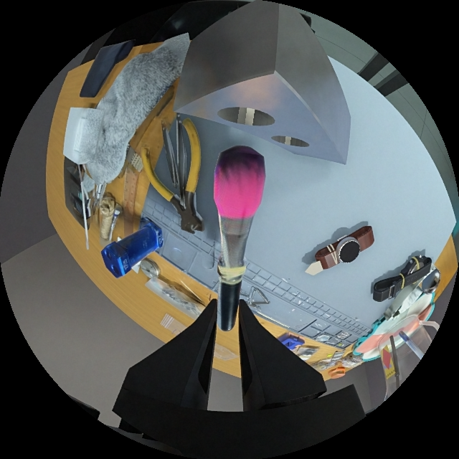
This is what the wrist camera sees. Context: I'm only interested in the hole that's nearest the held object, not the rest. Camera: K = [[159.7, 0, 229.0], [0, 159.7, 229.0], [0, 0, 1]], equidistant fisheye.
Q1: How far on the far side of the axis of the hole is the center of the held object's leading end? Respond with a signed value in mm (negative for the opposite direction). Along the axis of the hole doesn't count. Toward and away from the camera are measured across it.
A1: 4.6
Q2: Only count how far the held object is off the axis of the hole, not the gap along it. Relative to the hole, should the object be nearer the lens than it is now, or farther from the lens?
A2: Nearer
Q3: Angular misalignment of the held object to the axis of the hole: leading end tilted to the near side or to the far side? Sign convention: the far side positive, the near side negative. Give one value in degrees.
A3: 1
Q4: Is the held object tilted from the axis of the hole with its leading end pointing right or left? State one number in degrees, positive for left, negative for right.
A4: 4
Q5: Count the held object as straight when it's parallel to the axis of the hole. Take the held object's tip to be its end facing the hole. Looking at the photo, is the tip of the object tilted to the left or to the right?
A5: To the left.
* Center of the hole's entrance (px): [246, 117]
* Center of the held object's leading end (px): [242, 146]
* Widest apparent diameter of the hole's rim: 58 px
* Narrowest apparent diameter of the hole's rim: 17 px
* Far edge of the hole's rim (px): [245, 124]
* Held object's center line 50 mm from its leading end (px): [233, 248]
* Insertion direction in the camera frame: [0.13, -0.91, -0.38]
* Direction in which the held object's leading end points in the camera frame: [0.07, -0.92, -0.37]
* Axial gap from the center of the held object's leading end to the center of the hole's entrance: 12.7 mm
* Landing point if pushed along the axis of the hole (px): [246, 120]
